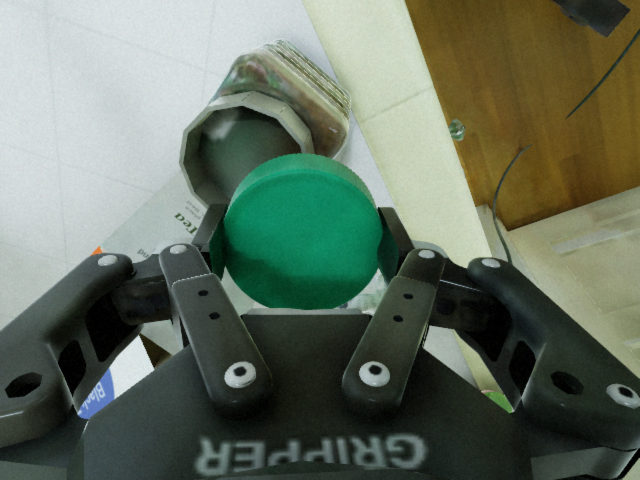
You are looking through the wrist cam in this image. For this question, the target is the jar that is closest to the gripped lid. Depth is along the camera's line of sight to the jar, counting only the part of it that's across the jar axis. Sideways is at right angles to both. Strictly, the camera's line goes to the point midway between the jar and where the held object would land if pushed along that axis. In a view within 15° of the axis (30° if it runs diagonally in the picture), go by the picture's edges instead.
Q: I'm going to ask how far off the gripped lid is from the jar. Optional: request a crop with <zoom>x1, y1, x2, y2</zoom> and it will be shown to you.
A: <zoom>140, 20, 500, 380</zoom>
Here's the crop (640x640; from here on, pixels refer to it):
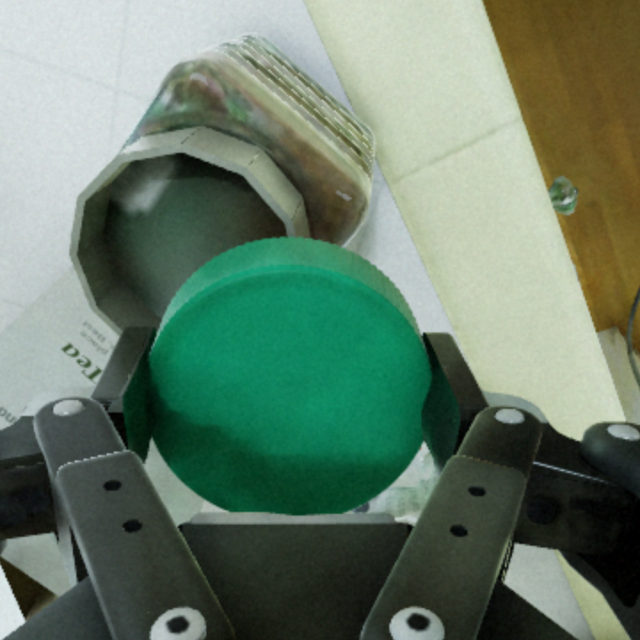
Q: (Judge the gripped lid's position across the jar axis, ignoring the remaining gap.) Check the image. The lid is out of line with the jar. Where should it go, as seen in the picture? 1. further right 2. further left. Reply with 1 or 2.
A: 2
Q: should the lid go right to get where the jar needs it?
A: no
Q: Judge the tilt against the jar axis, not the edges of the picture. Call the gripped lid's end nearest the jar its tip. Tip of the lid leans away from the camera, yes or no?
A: Yes
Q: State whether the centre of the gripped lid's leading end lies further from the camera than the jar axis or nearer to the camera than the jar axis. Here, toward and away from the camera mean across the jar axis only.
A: Further
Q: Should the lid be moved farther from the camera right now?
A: No
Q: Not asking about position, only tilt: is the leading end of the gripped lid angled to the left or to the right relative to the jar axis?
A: Left
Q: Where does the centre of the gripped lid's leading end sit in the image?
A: [290, 367]
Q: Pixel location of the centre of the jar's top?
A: [186, 266]
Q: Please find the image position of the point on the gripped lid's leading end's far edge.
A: [239, 469]
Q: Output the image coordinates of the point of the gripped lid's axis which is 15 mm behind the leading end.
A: [290, 395]
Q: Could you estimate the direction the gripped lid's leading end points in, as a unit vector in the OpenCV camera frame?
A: [-0.04, -0.46, 0.89]
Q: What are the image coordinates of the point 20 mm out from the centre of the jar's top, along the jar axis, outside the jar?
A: [161, 300]
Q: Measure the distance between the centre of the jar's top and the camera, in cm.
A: 17.4 cm
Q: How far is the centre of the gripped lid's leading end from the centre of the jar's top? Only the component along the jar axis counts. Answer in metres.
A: 0.010 m
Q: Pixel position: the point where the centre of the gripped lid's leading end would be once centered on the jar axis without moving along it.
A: [174, 282]
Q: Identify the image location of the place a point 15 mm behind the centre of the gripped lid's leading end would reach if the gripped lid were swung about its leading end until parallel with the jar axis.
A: [281, 400]
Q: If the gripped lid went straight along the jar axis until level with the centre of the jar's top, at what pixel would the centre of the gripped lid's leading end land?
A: [295, 348]
